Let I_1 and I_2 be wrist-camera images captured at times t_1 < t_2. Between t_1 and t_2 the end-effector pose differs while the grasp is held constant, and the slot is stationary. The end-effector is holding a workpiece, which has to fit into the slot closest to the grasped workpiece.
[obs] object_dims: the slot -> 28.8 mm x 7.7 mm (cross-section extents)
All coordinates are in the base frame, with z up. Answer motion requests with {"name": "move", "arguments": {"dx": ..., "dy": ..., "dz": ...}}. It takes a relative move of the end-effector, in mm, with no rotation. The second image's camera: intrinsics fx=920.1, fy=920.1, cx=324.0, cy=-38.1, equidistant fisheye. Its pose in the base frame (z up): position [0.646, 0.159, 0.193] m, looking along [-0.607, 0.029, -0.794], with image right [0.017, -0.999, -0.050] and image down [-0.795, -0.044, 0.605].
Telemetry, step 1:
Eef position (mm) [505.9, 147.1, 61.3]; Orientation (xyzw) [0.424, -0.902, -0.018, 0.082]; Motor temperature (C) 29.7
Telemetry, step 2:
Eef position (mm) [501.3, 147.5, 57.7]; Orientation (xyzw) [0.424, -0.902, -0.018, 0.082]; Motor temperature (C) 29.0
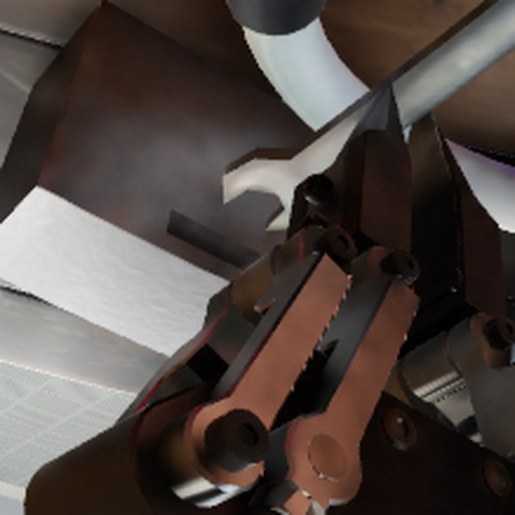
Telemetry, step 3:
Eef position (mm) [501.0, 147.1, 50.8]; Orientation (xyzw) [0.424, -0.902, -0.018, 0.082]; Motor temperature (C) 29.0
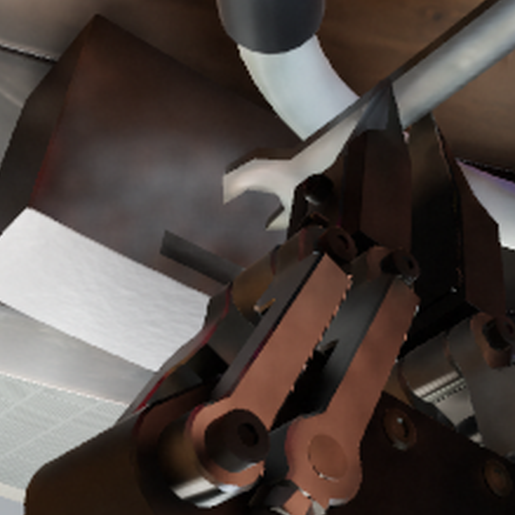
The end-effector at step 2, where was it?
[501.3, 147.5, 57.7]

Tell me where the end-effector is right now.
[501.0, 147.1, 50.8]
